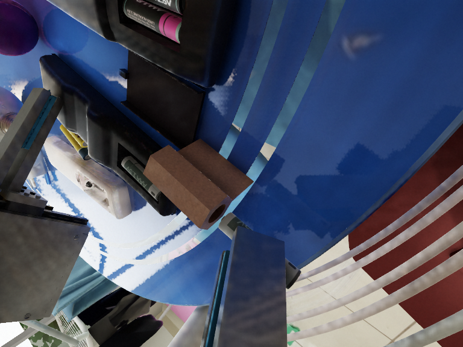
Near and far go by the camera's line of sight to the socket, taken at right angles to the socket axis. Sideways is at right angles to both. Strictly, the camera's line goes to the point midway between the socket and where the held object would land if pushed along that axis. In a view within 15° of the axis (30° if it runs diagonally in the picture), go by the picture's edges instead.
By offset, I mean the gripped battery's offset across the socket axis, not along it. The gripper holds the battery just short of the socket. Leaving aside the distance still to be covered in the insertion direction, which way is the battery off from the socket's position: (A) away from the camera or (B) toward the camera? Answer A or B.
A
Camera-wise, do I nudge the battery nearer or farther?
nearer
